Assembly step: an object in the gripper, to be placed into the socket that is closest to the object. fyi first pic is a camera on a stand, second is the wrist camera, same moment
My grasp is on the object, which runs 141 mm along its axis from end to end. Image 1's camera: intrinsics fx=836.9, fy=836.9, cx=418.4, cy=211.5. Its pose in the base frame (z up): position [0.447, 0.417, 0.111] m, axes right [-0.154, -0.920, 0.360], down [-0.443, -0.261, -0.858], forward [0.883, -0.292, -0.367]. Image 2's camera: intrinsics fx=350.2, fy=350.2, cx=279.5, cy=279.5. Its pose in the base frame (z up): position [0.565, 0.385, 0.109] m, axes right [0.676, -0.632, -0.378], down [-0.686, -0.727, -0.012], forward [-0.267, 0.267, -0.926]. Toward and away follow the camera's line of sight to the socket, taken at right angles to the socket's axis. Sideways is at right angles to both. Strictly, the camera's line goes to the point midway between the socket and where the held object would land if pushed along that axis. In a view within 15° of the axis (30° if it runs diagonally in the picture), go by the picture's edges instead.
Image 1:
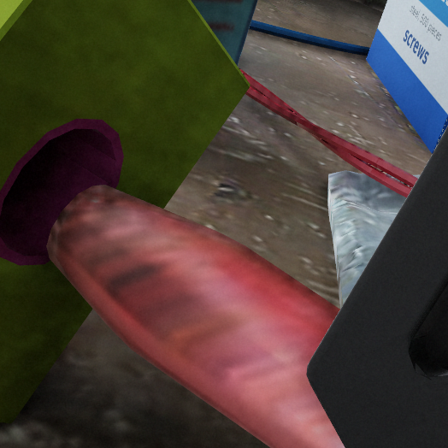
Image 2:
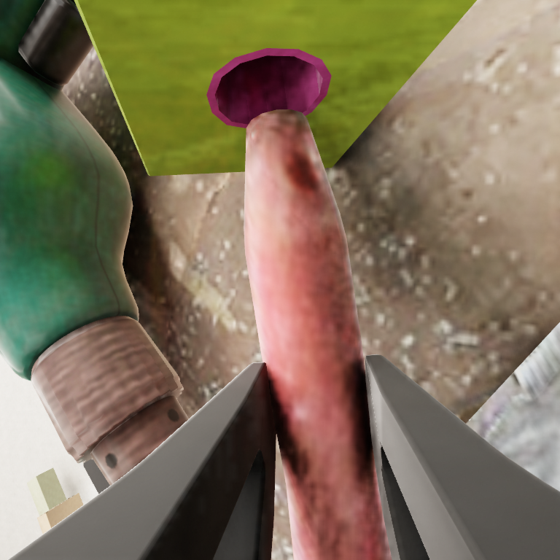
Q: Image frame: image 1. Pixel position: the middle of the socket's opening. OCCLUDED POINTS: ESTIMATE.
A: (60, 193)
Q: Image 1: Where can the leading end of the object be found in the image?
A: (82, 223)
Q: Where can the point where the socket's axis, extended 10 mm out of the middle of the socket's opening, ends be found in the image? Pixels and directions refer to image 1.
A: (109, 224)
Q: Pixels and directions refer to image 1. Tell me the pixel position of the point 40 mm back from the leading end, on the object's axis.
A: (291, 366)
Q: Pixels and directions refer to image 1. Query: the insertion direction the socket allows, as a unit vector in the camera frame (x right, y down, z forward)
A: [-0.84, -0.47, 0.27]
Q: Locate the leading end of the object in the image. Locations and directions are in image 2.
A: (276, 127)
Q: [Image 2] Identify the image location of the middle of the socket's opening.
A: (268, 96)
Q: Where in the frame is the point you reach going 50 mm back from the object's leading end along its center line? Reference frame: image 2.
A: (311, 376)
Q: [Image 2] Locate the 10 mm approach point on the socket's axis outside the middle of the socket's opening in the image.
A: (274, 145)
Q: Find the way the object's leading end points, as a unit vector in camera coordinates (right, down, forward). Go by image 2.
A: [-0.14, -0.99, 0.04]
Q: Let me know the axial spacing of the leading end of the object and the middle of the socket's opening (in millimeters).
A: 5 mm
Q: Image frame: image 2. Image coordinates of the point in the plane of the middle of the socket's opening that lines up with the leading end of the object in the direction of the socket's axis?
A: (272, 102)
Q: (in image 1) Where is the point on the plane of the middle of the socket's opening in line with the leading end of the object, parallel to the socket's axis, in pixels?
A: (56, 207)
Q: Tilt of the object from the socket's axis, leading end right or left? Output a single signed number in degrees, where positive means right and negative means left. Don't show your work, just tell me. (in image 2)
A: -1
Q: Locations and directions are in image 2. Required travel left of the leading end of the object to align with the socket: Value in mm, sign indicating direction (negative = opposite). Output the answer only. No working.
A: 1
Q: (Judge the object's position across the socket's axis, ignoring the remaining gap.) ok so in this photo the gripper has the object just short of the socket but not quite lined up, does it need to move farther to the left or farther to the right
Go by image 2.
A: farther to the left
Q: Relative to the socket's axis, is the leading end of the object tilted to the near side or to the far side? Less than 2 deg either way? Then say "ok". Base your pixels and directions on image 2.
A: ok
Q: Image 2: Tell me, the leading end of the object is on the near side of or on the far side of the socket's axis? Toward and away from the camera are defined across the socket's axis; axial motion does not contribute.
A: Far side
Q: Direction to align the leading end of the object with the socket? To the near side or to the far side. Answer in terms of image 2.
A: Near side
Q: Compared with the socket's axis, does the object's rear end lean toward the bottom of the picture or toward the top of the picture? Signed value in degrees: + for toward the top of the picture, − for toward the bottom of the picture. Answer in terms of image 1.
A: -1
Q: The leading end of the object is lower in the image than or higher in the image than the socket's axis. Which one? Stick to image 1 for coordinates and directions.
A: Lower
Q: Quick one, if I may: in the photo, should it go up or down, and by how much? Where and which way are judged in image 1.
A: Up, 2 mm
